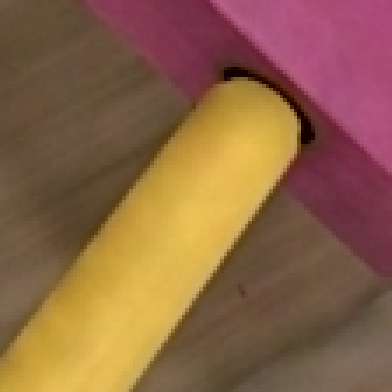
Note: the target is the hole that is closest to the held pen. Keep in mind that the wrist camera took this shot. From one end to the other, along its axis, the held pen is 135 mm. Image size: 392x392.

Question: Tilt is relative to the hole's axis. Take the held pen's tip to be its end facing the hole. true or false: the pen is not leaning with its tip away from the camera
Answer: false
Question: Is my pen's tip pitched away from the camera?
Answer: Yes.
